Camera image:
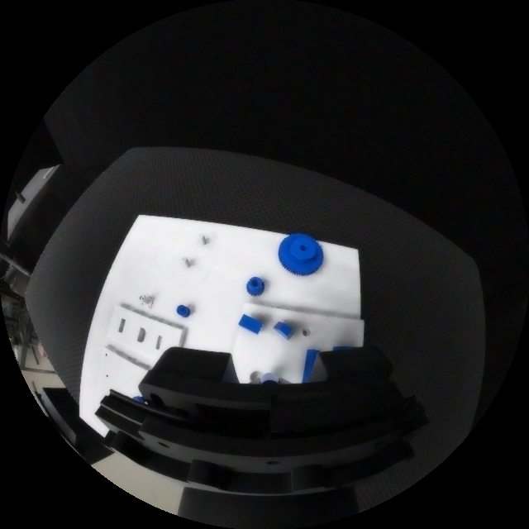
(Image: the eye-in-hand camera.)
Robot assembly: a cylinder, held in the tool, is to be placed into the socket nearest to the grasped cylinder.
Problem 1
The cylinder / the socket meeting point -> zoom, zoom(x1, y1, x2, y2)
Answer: zoom(210, 330, 310, 430)
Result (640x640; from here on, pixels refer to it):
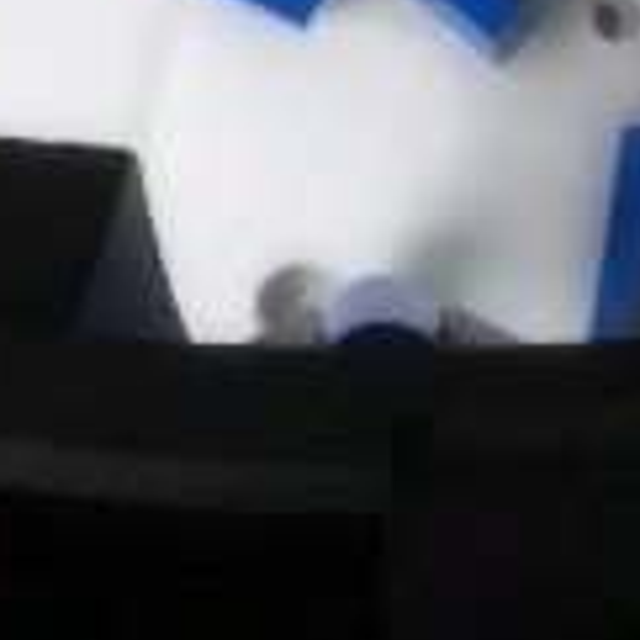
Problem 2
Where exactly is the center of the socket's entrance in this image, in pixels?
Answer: [306, 309]
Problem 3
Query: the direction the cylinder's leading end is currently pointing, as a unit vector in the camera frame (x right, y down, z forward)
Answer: [0.01, 0.45, 0.89]
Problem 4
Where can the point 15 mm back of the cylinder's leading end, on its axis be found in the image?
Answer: [380, 337]
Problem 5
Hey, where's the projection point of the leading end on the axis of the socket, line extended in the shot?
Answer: [307, 321]
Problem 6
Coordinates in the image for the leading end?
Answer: [379, 321]
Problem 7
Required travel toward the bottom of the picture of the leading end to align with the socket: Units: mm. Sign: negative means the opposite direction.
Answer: -0.2
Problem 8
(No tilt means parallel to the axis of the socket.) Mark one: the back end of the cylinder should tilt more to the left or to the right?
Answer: right
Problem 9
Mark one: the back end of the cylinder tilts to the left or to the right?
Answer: left
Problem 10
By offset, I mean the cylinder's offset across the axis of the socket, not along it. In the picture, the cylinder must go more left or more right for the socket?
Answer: More left
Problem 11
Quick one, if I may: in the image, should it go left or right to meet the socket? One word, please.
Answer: left
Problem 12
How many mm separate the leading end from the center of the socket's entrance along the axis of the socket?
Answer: Unclear when looking along the axis: roughly 9 to 30 mm. A side view would settle it.
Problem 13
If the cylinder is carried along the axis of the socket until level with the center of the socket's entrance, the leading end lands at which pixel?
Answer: [374, 310]
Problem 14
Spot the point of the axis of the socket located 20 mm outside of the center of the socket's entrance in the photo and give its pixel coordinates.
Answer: [307, 329]
